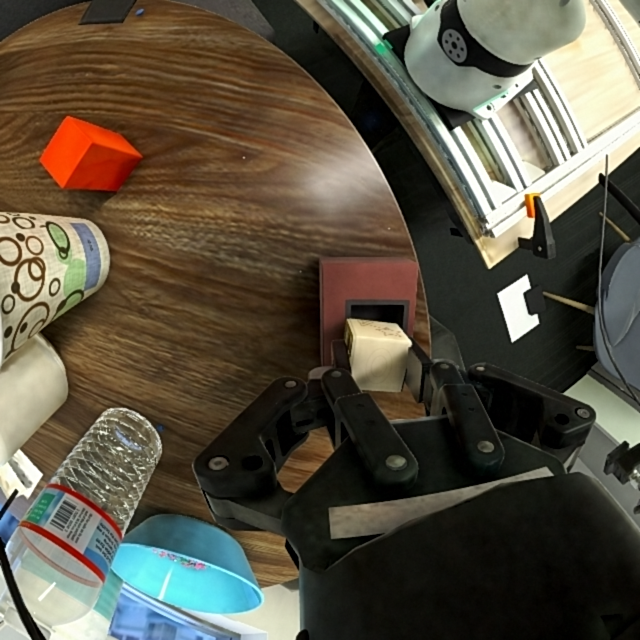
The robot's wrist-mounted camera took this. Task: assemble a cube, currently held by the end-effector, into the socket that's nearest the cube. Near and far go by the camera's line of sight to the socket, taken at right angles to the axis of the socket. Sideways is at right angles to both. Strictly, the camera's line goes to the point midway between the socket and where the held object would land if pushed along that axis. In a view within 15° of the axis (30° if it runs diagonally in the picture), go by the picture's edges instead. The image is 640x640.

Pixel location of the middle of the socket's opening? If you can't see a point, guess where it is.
(377, 330)
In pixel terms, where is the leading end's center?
(368, 344)
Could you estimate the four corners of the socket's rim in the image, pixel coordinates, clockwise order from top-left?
(350, 304), (404, 303), (400, 353), (349, 356)
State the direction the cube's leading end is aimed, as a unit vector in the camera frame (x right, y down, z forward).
[-0.03, -0.33, 0.94]
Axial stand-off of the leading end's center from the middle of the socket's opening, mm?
1.9 mm
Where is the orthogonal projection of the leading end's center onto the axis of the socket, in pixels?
(377, 331)
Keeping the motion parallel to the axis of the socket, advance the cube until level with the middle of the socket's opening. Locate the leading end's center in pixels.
(368, 342)
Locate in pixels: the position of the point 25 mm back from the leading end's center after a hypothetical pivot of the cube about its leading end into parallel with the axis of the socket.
(378, 363)
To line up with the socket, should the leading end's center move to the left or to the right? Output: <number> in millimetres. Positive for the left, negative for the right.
-8.2
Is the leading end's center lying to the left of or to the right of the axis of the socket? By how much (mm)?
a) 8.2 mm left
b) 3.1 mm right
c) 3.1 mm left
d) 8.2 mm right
a
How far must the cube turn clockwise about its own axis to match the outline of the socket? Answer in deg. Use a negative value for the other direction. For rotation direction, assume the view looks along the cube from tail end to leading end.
-6
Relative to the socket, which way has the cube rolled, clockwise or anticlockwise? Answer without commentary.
Clockwise
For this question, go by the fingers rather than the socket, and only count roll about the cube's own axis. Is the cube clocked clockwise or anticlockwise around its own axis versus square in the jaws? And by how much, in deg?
Clockwise, 8°
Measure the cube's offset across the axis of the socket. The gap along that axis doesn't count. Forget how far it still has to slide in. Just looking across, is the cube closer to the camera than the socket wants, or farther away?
farther away
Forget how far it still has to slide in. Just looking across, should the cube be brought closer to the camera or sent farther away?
closer
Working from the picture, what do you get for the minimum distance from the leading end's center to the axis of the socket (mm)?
9.2 mm
